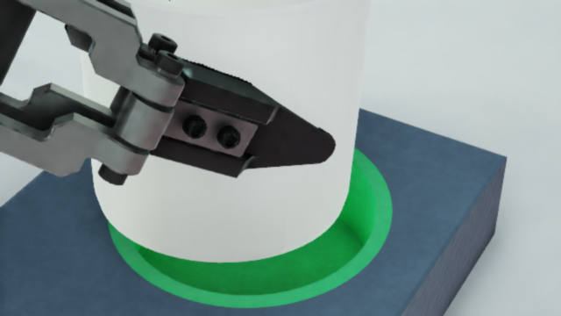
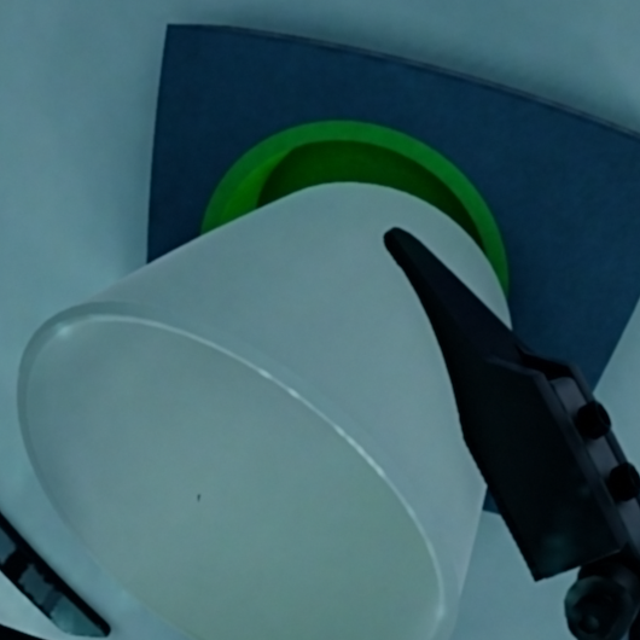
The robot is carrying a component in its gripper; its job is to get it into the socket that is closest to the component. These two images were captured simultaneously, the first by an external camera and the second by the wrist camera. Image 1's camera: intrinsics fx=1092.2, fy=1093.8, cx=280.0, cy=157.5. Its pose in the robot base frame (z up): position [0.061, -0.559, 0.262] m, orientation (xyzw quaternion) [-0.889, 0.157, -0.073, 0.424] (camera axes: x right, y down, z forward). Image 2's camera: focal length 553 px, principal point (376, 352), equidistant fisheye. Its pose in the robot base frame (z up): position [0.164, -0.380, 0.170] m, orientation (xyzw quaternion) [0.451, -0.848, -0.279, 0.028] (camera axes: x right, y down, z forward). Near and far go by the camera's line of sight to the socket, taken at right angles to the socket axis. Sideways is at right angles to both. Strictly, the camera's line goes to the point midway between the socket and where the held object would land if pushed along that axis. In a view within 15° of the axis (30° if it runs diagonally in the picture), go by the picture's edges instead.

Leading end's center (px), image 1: (222, 189)
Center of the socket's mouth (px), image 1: (250, 203)
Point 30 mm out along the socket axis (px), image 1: (248, 127)
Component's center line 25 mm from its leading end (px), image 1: (223, 117)
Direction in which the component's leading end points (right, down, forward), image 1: [-0.04, 0.84, 0.54]
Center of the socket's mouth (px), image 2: (343, 283)
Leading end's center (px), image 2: (365, 324)
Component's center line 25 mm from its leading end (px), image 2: (327, 374)
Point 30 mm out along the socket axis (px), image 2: (310, 335)
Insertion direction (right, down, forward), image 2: [0.20, -0.50, 0.84]
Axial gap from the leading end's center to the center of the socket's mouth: 11.5 mm
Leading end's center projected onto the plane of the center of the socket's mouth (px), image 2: (374, 305)
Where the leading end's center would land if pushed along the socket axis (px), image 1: (223, 217)

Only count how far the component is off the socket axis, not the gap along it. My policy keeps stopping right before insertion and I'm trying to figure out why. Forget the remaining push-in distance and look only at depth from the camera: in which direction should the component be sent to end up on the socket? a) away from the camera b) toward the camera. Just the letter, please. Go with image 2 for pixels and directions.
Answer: b

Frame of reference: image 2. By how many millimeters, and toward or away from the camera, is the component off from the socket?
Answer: 1.2 mm away from the camera.

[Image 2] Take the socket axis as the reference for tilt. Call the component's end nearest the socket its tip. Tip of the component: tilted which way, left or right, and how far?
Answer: 6° to the right

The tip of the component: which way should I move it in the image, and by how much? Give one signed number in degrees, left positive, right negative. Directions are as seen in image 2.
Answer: 6°

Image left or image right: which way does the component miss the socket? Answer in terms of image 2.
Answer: Image right

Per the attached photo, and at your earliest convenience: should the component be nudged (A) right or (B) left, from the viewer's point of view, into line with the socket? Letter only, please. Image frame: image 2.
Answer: B

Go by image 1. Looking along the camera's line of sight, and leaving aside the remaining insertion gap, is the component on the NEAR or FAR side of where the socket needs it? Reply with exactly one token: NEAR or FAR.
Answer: NEAR
